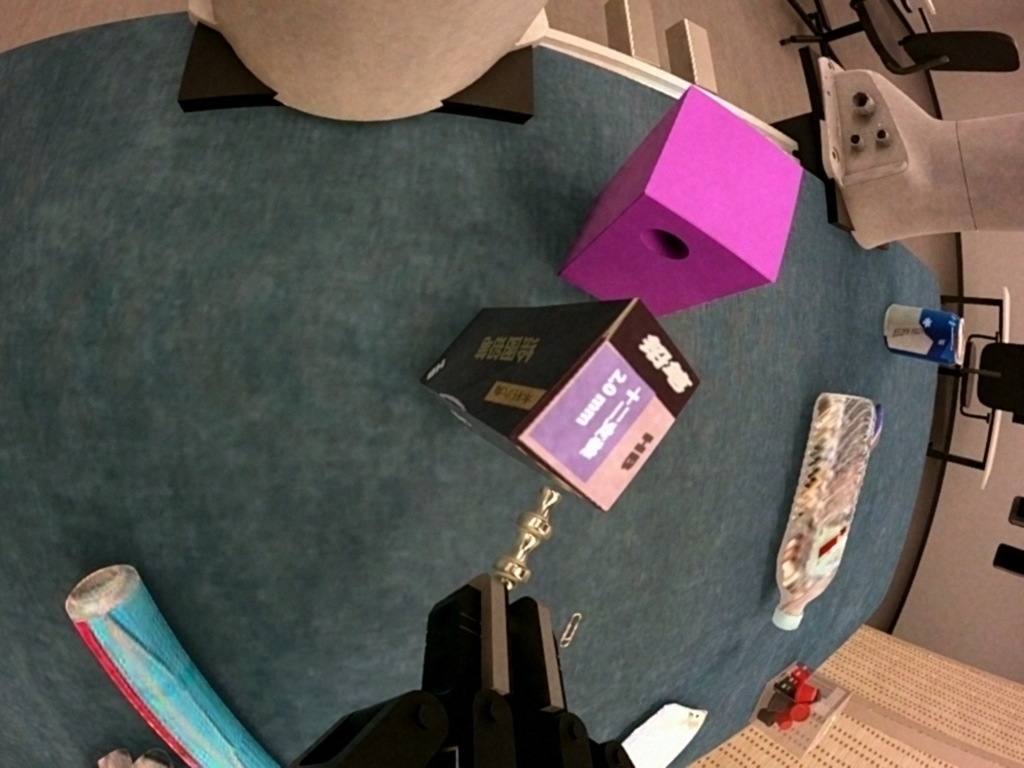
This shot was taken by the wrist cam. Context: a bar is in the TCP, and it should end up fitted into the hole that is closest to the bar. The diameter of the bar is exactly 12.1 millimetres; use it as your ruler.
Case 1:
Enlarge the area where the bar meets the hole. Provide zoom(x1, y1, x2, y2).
zoom(350, 160, 880, 690)
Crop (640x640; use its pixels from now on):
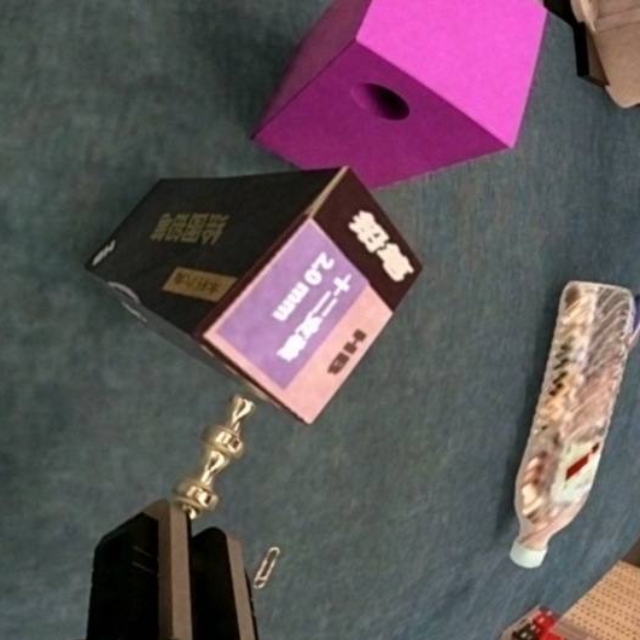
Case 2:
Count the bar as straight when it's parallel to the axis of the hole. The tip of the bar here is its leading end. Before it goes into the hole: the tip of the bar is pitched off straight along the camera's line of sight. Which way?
Away from the lens
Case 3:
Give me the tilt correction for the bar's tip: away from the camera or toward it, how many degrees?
Toward the camera, 22°
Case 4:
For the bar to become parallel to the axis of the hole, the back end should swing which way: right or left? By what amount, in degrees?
0°
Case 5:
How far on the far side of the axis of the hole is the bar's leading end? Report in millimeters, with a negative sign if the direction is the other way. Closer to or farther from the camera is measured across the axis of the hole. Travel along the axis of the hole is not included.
7
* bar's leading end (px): (244, 397)
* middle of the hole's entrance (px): (379, 102)
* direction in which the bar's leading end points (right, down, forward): [0.46, -0.78, 0.43]
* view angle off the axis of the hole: 62°
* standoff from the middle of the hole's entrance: 91 mm
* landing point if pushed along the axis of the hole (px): (375, 111)
